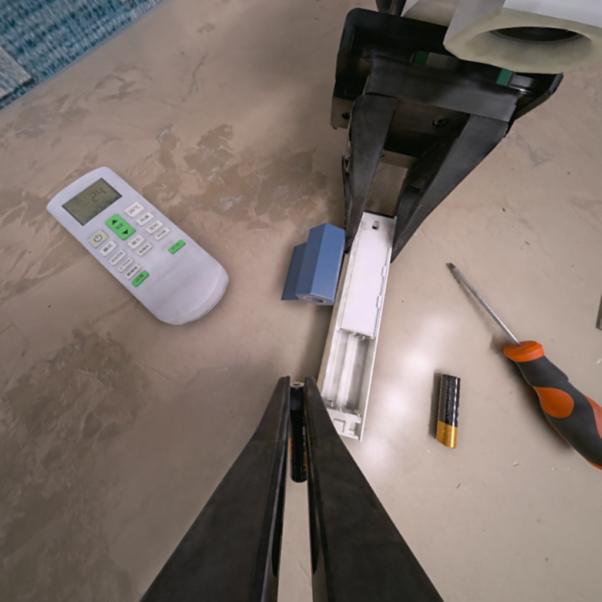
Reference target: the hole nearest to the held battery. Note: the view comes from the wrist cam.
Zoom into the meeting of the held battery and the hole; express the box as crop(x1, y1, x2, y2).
crop(200, 260, 410, 470)
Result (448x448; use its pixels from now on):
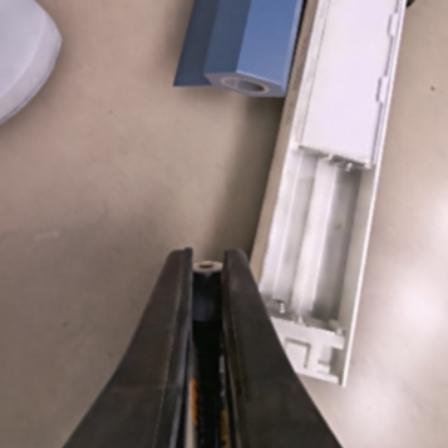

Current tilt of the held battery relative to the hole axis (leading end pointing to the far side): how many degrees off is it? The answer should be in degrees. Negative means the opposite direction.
-2.0

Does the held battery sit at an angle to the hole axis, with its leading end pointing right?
No

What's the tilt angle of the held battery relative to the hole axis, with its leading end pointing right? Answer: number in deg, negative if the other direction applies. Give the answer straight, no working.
-14.8

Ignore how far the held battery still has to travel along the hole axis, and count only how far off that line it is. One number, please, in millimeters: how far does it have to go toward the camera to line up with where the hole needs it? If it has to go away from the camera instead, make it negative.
-4.9 mm

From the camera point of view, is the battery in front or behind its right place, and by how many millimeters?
In front, 4.9 mm

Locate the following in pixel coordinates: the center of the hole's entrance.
(244, 85)

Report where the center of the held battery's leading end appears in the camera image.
(206, 262)

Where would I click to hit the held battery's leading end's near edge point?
(205, 267)

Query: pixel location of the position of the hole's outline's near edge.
(245, 80)

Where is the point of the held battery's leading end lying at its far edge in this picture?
(207, 257)

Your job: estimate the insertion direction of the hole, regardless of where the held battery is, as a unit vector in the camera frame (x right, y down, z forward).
[0.22, -0.95, 0.22]

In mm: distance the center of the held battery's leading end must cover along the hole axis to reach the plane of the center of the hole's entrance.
49.6 mm

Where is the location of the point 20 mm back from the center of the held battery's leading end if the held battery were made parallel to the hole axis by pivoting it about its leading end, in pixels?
(188, 346)

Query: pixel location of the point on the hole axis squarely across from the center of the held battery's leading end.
(208, 258)
